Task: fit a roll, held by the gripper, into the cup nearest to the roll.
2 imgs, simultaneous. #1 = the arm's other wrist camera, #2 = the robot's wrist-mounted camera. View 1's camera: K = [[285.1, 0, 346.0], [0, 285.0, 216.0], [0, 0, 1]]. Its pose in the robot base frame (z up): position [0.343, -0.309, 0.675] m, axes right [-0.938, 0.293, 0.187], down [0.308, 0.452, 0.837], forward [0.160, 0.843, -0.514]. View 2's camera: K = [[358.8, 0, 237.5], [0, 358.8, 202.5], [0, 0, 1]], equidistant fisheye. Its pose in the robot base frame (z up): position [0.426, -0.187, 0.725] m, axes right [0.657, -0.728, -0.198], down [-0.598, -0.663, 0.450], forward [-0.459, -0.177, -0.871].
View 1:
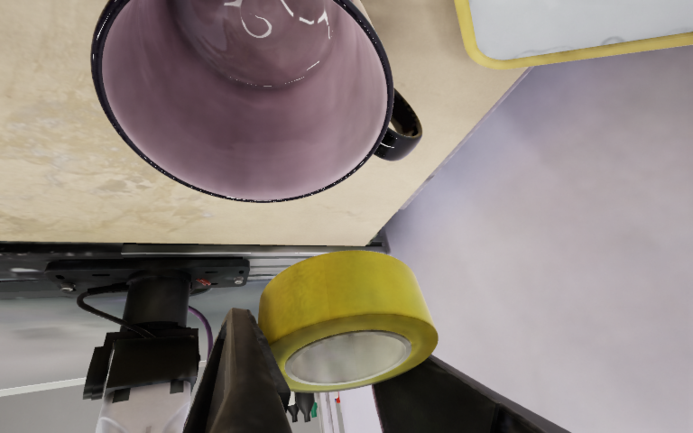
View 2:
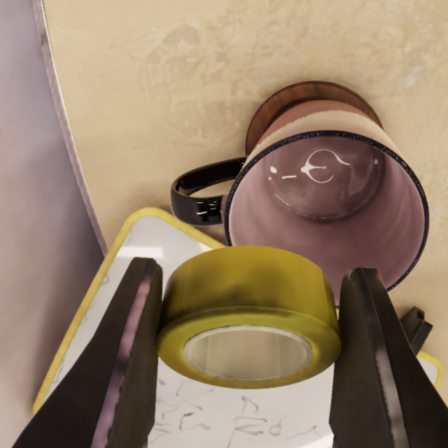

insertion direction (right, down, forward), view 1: [-0.19, -0.84, 0.51]
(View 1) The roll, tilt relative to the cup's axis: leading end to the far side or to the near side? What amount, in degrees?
far side, 15°
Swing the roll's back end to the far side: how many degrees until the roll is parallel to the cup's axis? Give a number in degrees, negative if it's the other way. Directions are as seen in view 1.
+15
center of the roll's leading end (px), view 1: [340, 301]
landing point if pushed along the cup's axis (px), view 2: [273, 206]
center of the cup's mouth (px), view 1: [264, 123]
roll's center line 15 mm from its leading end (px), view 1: [348, 351]
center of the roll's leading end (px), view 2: [248, 302]
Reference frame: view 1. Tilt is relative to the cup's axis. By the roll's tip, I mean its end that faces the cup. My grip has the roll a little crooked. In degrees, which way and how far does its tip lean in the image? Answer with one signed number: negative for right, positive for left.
-3°
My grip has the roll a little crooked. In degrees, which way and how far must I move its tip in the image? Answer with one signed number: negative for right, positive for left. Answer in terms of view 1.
3°
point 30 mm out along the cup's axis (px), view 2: [327, 277]
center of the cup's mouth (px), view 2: [327, 233]
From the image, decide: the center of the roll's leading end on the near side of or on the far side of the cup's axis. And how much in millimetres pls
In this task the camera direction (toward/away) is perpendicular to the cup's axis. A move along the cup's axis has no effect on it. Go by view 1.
far side, 19.9 mm
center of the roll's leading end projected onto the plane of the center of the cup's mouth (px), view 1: [315, 159]
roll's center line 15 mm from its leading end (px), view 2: [248, 349]
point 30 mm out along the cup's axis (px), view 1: [269, 193]
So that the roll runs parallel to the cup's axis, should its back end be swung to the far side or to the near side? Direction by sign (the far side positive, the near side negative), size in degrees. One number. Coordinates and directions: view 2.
-12
